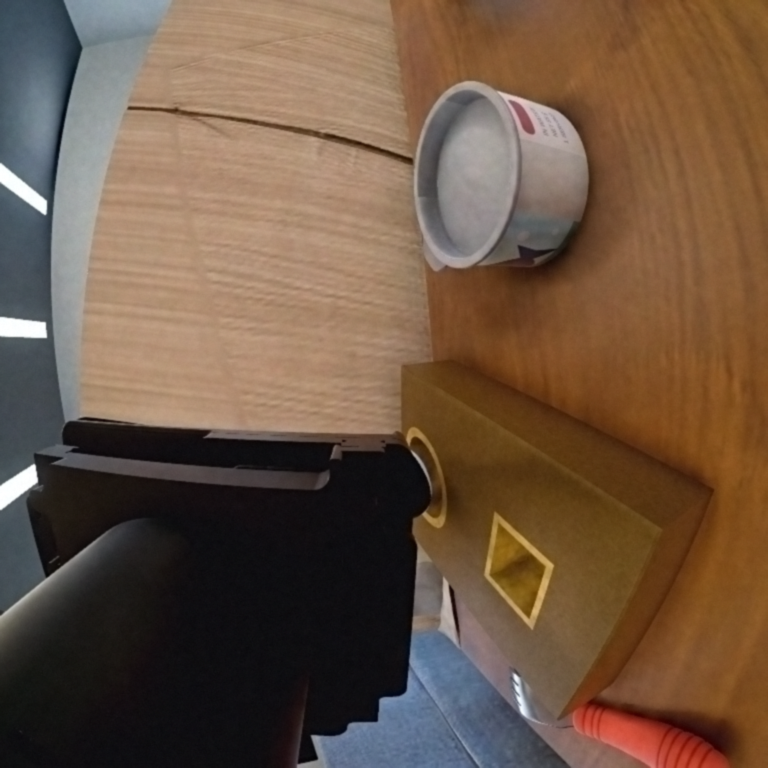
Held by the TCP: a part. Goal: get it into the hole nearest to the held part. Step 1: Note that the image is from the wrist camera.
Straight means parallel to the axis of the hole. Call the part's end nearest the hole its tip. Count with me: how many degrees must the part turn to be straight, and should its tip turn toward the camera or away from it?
20 degrees, toward the camera.
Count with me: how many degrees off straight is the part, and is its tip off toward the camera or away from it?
20 degrees, away from the camera.
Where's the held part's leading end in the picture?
(410, 479)
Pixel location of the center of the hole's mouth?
(424, 477)
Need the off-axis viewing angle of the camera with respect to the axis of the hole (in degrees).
67
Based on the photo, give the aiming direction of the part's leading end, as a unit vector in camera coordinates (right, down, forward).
[0.78, -0.04, 0.63]
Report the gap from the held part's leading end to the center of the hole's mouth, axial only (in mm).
7.2
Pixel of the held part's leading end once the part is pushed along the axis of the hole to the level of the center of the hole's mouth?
(424, 476)
